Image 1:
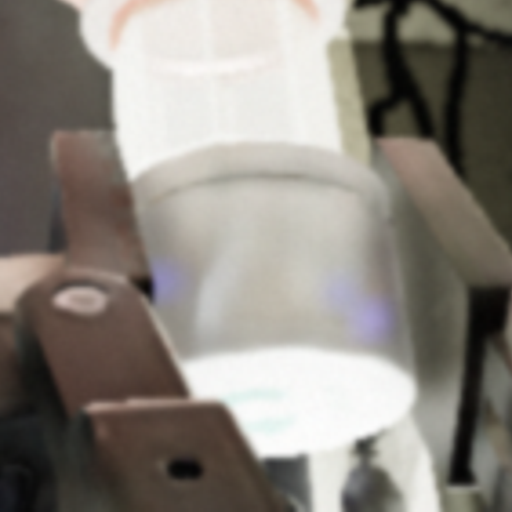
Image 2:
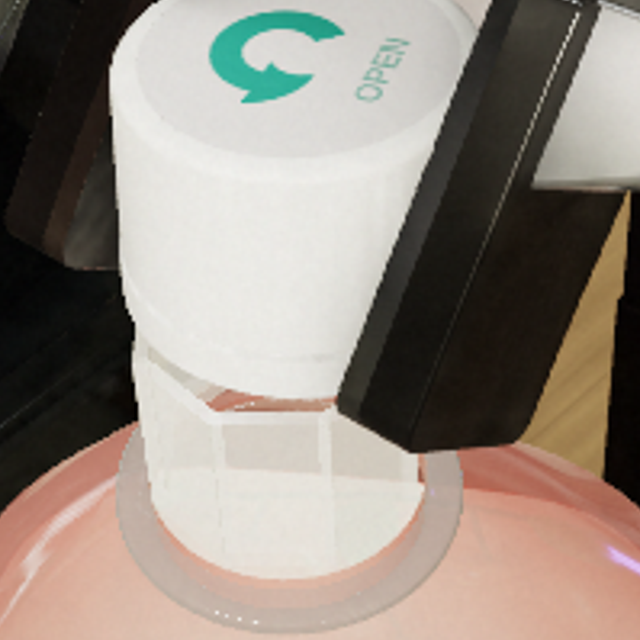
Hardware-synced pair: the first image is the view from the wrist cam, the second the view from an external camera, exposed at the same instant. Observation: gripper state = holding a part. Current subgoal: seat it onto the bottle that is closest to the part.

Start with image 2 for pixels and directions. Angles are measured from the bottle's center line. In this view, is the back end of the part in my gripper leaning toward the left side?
No

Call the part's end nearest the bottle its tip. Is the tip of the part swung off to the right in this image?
No.

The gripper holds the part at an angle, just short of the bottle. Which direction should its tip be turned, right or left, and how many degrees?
Right, 2 degrees

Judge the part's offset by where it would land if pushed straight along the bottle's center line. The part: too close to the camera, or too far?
Too far

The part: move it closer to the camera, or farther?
Closer

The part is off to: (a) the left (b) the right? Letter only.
b

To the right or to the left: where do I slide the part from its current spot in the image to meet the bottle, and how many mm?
To the left, 3 mm

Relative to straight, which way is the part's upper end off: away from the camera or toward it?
Its upper end is off away from the camera.

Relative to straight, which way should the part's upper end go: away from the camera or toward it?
Its upper end should go toward the camera.

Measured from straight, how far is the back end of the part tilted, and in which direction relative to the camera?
4°, away from the camera
